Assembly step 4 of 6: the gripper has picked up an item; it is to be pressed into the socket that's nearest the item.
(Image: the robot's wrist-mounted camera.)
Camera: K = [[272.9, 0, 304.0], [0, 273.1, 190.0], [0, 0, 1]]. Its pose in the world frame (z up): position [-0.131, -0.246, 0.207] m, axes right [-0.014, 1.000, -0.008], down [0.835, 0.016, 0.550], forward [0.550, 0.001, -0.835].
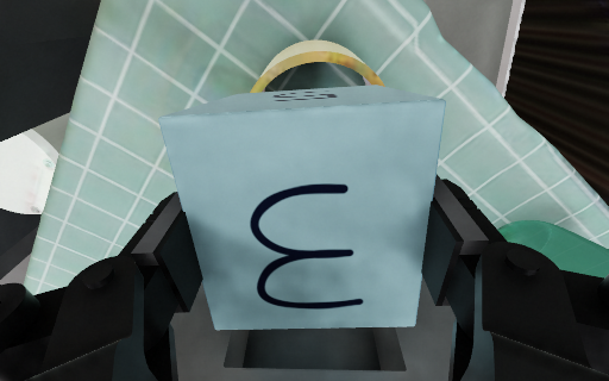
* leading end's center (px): (313, 260)
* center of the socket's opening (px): (313, 285)
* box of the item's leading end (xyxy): [214, 218, 416, 331]
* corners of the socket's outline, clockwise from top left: (255, 232), (369, 234), (407, 371), (222, 367)
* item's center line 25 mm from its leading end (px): (310, 209)
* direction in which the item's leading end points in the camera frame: [0.06, 0.92, 0.40]
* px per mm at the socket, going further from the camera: 1.8
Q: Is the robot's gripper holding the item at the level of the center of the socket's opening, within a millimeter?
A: no
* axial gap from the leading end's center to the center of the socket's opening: 17 mm
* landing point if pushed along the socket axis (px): (312, 284)
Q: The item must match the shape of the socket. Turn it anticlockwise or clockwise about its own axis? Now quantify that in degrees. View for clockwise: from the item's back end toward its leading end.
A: 1 degree anticlockwise
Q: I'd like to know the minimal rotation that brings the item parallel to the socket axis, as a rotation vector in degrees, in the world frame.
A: [0, 10, -4]
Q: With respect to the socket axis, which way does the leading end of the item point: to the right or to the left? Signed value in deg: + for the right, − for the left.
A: +5
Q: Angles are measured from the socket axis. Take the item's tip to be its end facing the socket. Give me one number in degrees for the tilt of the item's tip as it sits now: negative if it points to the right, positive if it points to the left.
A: -5°
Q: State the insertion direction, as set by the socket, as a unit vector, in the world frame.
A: [1.00, 0.00, 0.00]
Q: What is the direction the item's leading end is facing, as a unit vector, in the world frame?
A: [0.98, 0.08, 0.17]
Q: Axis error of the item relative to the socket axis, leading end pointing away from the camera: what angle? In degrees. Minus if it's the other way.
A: -10
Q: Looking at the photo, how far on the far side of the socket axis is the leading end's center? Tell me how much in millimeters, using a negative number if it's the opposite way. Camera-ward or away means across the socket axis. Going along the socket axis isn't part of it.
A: 0
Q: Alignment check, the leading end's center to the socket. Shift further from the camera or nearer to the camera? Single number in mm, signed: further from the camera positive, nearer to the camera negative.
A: 0
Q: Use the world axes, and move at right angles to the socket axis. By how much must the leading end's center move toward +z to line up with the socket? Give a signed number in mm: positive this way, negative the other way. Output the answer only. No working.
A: 0
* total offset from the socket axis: 1 mm
